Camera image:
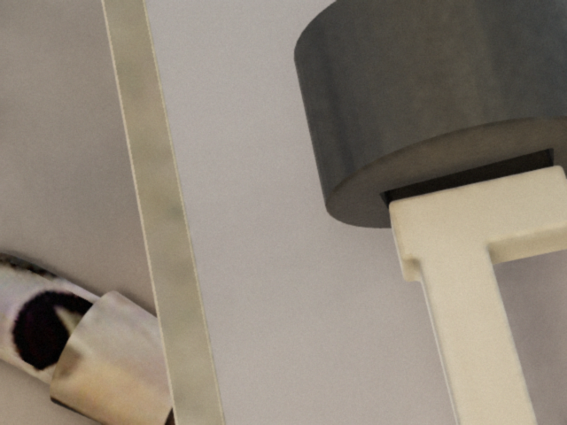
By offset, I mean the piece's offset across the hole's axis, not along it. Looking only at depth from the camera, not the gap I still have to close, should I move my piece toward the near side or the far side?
Toward the far side.

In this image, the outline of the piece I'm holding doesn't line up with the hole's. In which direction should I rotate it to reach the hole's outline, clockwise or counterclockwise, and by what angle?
Counterclockwise, 7.4°.

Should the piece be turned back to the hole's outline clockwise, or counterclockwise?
counterclockwise

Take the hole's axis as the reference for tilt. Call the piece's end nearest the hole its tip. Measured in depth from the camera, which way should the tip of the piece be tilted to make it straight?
Toward the camera

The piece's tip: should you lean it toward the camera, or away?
toward
